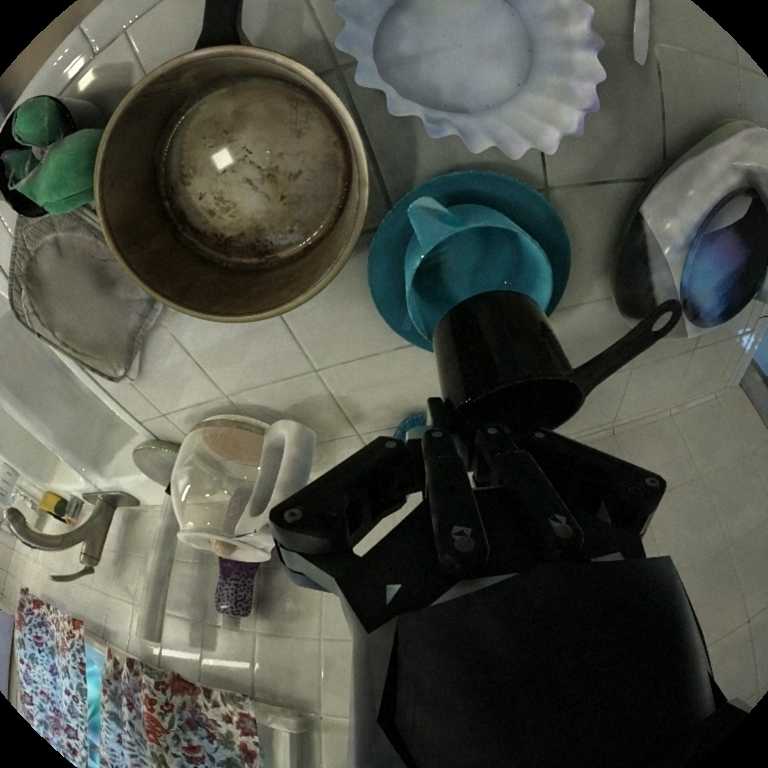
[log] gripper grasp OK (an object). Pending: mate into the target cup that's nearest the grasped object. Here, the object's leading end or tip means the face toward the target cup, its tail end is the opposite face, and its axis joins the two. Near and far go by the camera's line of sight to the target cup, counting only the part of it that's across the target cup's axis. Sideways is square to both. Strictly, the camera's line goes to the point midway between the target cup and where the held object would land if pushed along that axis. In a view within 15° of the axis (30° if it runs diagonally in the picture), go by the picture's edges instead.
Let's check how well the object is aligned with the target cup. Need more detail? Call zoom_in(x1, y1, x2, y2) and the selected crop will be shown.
zoom_in(350, 140, 640, 430)
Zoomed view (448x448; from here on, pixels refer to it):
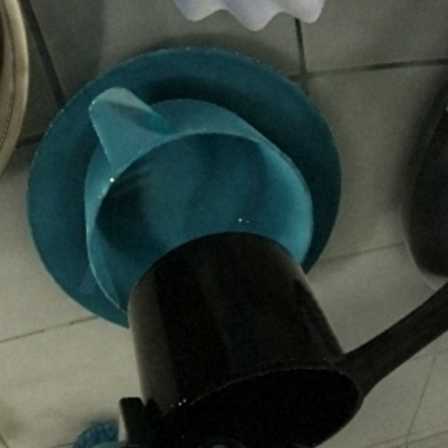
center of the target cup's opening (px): (206, 241)
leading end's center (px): (213, 294)
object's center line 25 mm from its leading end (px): (231, 345)
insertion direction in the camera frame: [-0.03, -0.73, 0.68]
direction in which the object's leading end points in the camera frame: [-0.08, -0.83, 0.55]
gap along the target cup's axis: 14.3 mm
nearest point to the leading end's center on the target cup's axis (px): (215, 261)
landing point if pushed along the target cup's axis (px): (205, 272)
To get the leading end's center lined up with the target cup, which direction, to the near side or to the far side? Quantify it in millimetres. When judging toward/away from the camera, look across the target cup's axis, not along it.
14.6 mm to the near side
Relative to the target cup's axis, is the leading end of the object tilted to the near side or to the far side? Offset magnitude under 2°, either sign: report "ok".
near side
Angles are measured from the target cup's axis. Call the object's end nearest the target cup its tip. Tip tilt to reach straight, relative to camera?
10° away from the camera.
